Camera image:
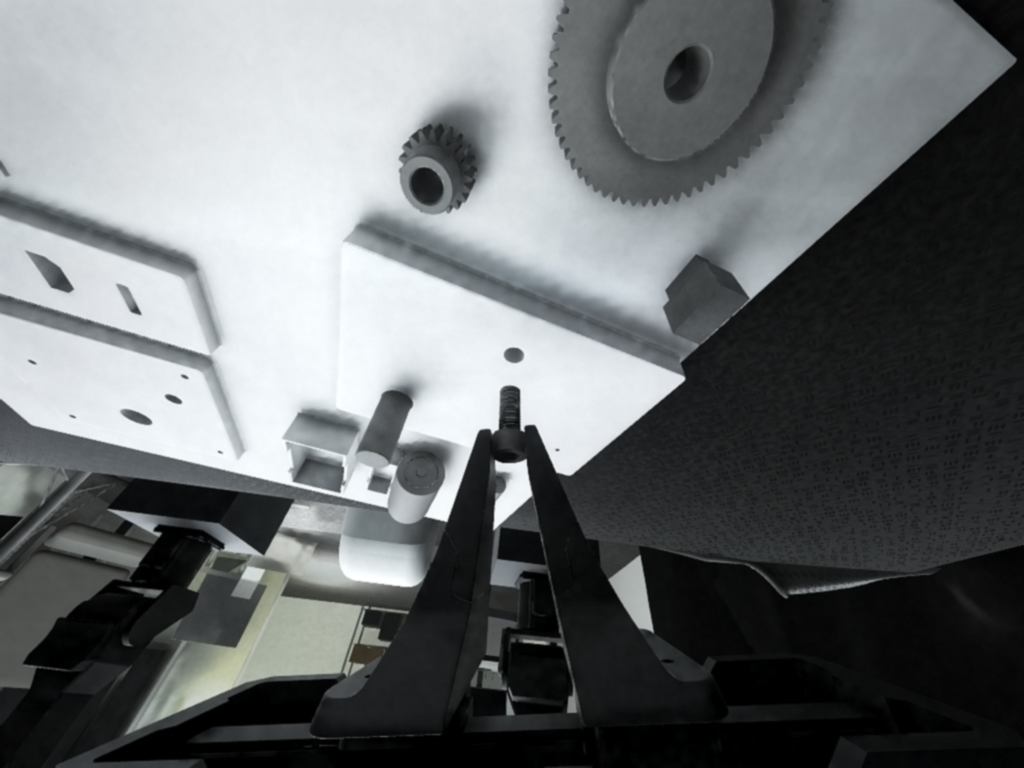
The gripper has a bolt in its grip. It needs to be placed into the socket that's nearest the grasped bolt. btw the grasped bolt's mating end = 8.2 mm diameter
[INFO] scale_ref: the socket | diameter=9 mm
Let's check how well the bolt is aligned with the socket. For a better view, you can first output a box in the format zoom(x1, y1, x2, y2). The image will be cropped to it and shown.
zoom(440, 320, 600, 480)
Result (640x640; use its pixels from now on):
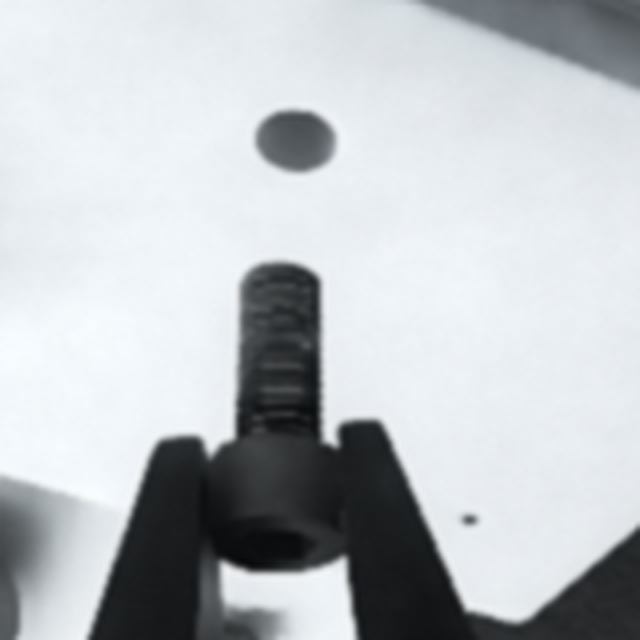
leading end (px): (280, 282)
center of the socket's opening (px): (296, 142)
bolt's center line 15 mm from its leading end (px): (279, 413)
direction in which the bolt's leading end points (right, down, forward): [0.01, -0.81, 0.59]
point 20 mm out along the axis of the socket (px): (280, 275)
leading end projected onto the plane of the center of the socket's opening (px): (297, 141)
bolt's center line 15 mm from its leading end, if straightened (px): (266, 402)
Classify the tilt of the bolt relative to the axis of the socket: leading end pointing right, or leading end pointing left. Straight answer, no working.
left
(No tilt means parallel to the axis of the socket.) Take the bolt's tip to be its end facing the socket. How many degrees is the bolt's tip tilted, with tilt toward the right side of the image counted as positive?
-5°
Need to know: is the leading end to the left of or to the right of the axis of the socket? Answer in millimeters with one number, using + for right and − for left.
0
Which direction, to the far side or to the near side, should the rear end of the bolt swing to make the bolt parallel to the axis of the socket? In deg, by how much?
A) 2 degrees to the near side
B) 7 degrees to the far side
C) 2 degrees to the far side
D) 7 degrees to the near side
D
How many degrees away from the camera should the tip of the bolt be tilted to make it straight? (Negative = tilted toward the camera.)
7°
